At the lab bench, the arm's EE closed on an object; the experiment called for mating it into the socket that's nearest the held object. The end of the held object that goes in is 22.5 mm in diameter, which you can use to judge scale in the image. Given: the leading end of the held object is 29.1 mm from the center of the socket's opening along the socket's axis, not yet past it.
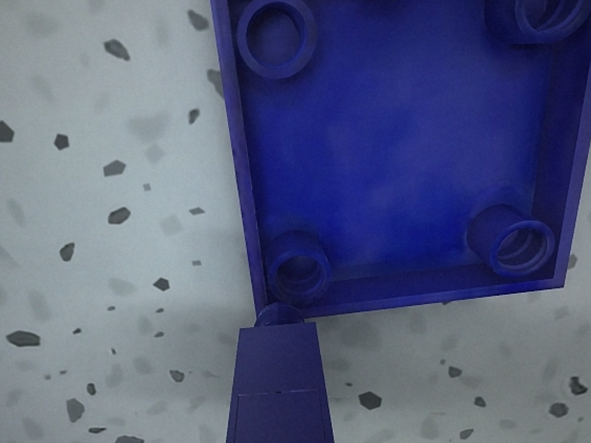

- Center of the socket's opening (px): [299, 277]
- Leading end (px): [280, 320]
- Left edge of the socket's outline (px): [275, 282]
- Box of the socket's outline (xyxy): [275, 255, 324, 299]
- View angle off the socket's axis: 29°
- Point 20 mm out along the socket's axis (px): [304, 297]
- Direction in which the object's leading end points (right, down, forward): [0.03, -0.40, 0.92]
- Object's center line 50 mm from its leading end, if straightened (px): [291, 400]
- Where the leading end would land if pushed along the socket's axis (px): [276, 289]
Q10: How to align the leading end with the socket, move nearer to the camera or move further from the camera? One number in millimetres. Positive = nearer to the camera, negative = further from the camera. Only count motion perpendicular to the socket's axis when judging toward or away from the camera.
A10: 4.2
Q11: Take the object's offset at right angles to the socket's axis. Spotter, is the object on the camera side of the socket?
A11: No
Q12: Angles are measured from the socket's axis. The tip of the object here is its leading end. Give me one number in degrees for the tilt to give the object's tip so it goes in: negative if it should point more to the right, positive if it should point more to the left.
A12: +3°
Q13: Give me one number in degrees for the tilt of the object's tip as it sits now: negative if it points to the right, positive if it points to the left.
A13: -3°
